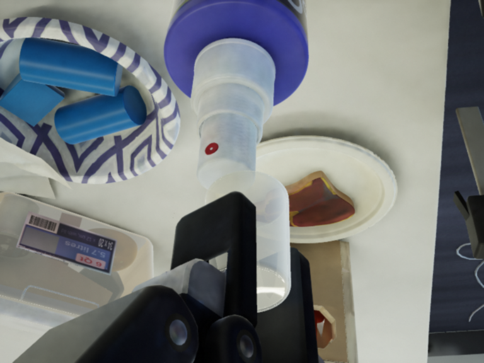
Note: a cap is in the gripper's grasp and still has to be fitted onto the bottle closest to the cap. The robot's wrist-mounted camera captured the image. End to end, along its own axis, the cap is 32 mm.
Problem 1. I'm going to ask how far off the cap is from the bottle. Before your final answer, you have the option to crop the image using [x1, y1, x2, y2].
[150, 120, 320, 290]
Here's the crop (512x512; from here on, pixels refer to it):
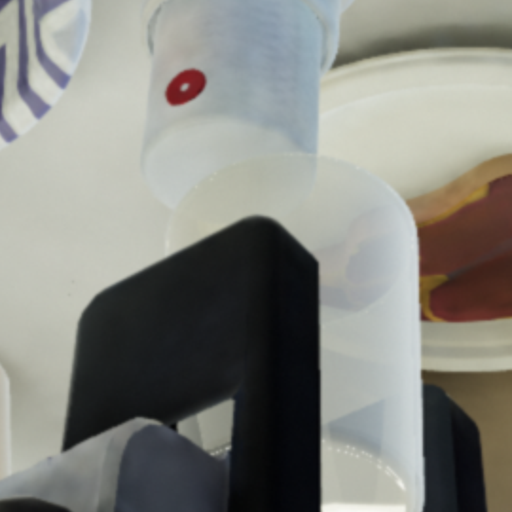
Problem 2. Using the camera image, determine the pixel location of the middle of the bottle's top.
(227, 176)
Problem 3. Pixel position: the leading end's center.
(291, 245)
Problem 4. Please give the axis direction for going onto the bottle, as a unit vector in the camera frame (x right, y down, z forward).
[0.06, -0.79, 0.61]
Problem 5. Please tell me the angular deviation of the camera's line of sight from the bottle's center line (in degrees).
52 deg
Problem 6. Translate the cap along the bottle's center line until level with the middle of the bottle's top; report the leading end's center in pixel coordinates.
(293, 206)
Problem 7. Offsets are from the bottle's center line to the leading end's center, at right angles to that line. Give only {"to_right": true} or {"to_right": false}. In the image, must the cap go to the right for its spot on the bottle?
{"to_right": false}
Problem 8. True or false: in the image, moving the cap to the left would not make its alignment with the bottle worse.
True
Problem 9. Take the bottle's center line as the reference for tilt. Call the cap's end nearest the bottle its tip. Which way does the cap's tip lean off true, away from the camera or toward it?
Away
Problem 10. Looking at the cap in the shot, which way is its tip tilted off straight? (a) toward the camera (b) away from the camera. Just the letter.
b
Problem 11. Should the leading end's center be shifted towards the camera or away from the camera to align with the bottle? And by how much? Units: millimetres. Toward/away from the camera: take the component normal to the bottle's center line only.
towards, 3.9 mm
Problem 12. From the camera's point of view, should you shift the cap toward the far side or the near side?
The near side
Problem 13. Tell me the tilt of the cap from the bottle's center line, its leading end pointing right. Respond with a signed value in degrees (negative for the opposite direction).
-3
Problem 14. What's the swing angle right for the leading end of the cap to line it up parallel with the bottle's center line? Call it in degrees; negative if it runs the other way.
+3
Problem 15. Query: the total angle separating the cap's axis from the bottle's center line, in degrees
10 deg
